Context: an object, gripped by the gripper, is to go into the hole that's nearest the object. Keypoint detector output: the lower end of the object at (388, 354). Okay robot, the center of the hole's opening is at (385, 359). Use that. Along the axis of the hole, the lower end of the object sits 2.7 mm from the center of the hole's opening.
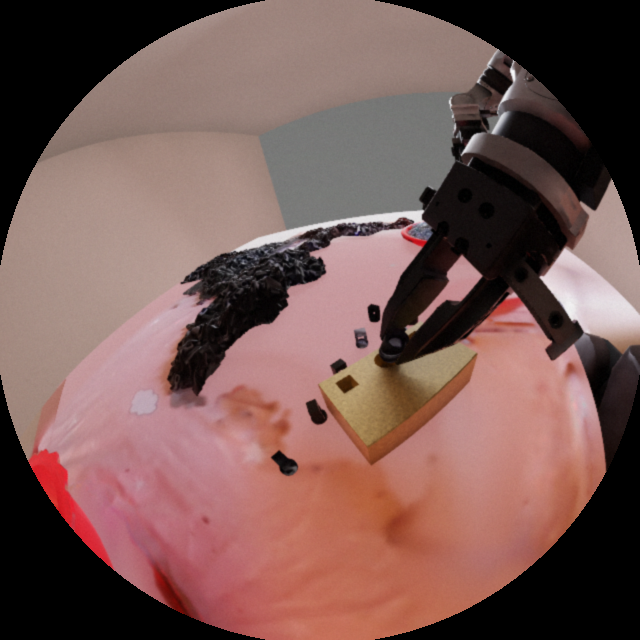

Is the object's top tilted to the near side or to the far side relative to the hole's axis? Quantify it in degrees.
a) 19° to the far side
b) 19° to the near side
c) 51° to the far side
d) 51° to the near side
b
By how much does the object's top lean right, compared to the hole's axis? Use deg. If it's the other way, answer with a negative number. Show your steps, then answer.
Bottom at (388, 354)
20 mm back along its center line: (397, 338)
If it were straight, that would be at (386, 330)
The difference has a component of 9.9 px right
At about 1.7 px/mm, that's 9.9 / 1.7 = 5.8 mm
Its top leans asin(5.8 / 20) = 17° that way, so its bottom points left
So: 17
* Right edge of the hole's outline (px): (397, 358)
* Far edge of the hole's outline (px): (385, 351)
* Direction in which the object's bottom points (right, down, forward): [0.00, 0.59, 0.81]
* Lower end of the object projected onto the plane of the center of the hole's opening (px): (388, 357)
